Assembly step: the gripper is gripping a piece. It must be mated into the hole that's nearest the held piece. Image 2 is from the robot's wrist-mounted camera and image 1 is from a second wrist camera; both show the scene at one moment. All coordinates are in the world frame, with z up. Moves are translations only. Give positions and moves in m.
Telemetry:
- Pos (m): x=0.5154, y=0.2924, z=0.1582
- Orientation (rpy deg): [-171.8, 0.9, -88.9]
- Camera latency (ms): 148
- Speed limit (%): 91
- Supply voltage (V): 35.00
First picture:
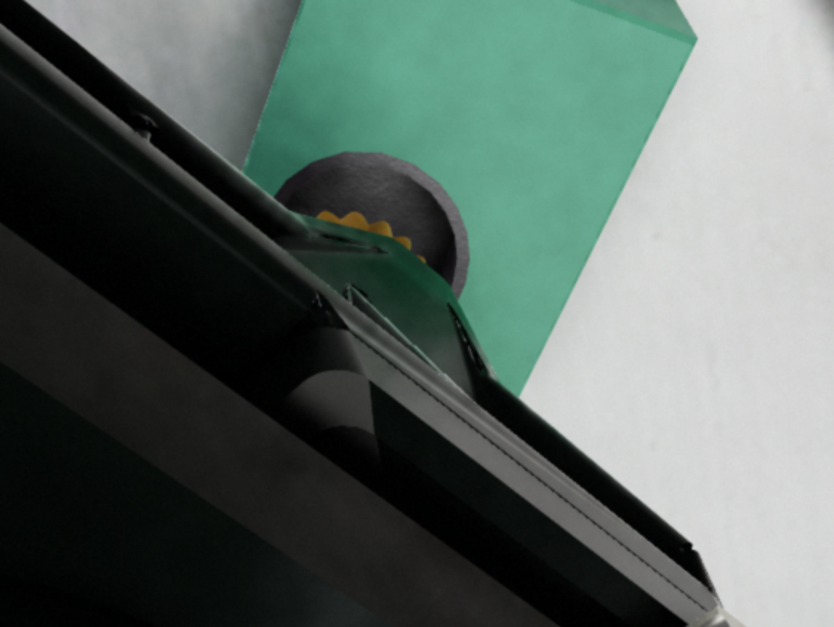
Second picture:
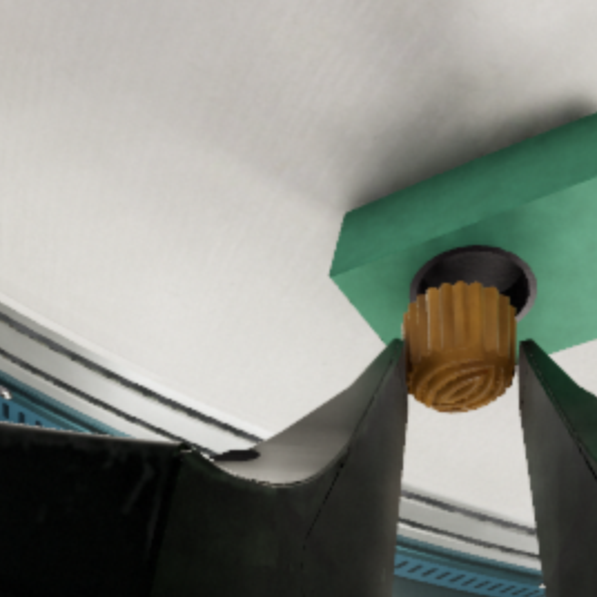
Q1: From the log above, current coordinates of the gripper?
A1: x=0.5154, y=0.2924, z=0.1582
